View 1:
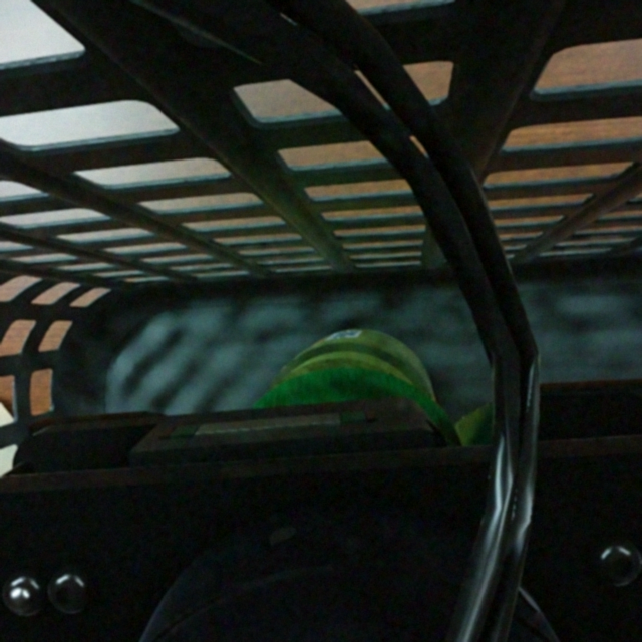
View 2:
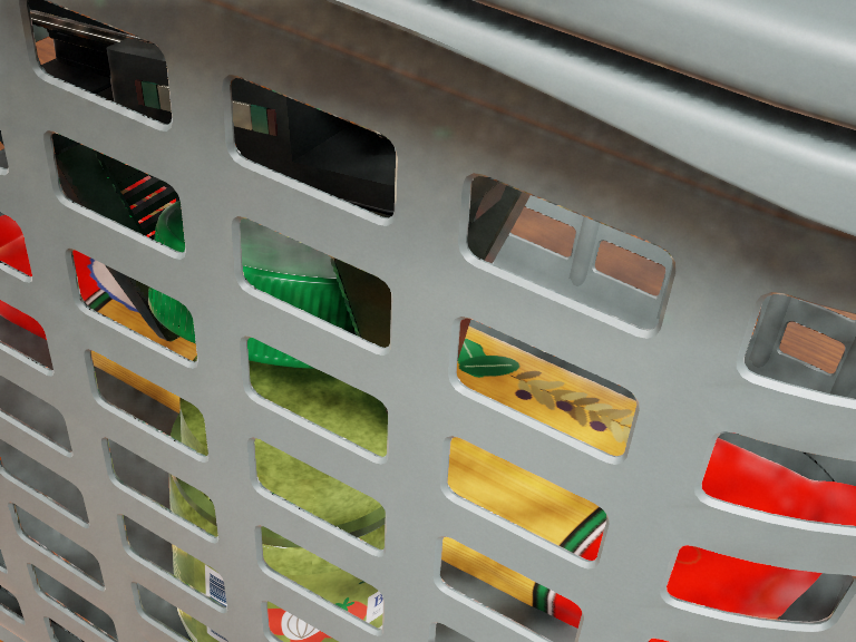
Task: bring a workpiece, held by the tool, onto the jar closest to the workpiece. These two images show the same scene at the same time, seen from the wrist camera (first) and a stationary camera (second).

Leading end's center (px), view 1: (345, 474)
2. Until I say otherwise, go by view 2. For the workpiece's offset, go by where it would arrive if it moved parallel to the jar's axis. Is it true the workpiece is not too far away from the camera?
No
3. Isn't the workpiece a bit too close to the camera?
No
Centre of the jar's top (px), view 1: (340, 449)
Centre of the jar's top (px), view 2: (302, 392)
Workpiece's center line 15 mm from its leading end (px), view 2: (299, 251)
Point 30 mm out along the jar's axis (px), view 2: (305, 296)
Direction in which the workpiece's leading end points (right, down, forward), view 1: [0.02, -0.35, 0.94]
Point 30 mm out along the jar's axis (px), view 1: (328, 481)
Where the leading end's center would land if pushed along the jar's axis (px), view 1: (352, 449)
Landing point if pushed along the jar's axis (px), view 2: (290, 385)
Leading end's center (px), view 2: (292, 311)
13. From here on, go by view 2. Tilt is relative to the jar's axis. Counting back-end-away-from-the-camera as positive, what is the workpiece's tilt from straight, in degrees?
18 degrees
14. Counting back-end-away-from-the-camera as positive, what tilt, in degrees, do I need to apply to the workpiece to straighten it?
-18 degrees
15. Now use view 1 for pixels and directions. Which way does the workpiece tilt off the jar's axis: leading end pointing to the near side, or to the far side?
Near side
